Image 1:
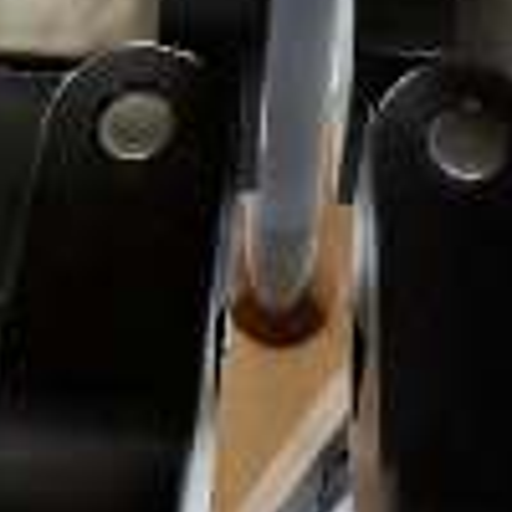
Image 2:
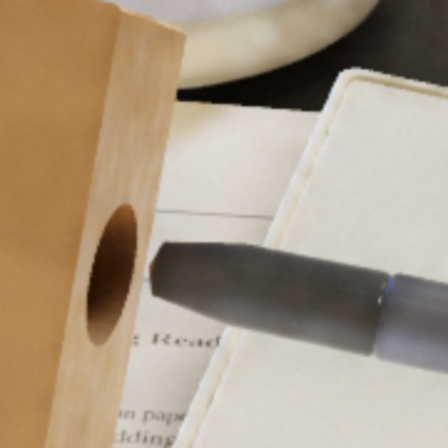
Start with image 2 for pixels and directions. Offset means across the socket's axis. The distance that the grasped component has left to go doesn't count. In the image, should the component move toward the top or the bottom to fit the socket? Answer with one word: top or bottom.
bottom
